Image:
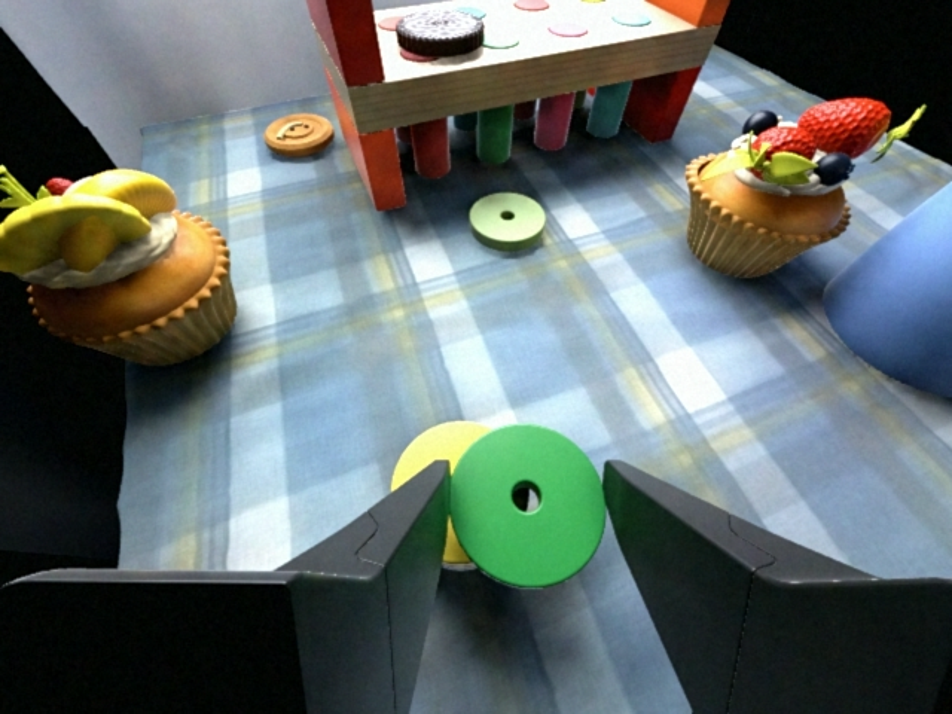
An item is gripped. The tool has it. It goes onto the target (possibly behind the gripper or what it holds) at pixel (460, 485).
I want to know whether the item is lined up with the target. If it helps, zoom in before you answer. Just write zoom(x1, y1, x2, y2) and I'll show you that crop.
zoom(270, 264, 720, 714)
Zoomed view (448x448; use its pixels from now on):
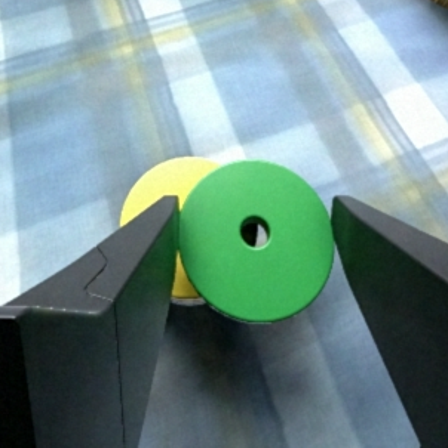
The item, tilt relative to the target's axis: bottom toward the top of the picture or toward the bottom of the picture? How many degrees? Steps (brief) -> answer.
Bottom at [252, 237]
10 mm back along its center line: [255, 229]
If it were straight, that would be at [256, 229]
The difference has a component of 0.2 px toward the bottom of the picture
At about 3.84 px/mm, that's 0.2 / 3.84 = 0.1 mm
Its back end leans asin(0.1 / 10) = 1° that way, so its bottom points toward the top of the picture
Answer: 1° up
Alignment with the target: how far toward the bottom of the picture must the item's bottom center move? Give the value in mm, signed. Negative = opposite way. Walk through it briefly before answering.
Bottom at [252, 237], target at [189, 220]
Gap along the axis ≈ 5.4 mm
Pushed straight on, it lands at [250, 241]
Its miss has a component of 21.0 px toward the bottom of the picture
Scale that way ≈ 3.36 px/mm
Offset = 21.0 / 3.36 = 6.2 mm
Answer: -6.2
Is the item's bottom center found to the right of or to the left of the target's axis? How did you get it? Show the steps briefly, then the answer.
Bottom at [252, 237], target at [189, 220]
Gap along the axis ≈ 5.4 mm
Pushed straight on, it lands at [250, 241]
Its miss has a component of 60.9 px right
Scale that way ≈ 3.26 px/mm
Offset = 60.9 / 3.26 = 18.7 mm
Answer: right
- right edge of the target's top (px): [258, 221]
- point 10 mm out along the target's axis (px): [188, 211]
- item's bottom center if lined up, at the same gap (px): [188, 216]
